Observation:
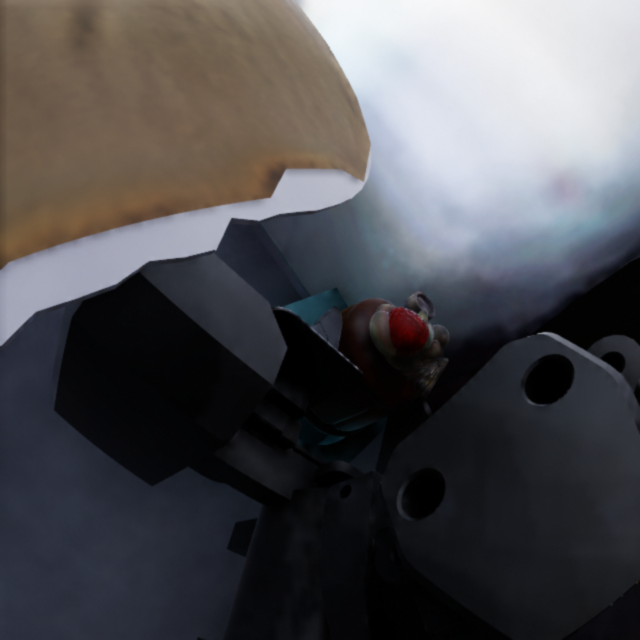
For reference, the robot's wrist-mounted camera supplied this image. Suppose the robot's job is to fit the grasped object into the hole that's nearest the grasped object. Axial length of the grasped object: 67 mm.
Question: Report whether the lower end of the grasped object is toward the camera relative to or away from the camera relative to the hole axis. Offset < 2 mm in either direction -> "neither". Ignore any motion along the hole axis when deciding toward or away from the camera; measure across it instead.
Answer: Away

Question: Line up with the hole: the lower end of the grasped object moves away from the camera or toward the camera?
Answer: Toward

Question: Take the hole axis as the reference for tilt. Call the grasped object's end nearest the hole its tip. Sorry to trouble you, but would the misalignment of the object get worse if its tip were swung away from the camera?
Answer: No

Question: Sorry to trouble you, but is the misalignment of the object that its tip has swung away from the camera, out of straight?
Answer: No

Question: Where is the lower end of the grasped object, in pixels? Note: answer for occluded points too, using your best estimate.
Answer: (332, 379)

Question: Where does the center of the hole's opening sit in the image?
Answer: (318, 384)

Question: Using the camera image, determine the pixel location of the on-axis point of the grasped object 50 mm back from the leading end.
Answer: (406, 343)

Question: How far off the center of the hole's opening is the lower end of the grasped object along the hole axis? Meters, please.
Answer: 0.0043 m

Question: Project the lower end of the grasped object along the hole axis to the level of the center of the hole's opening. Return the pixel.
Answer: (327, 381)

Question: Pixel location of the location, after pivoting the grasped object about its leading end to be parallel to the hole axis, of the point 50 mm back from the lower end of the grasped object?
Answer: (402, 345)
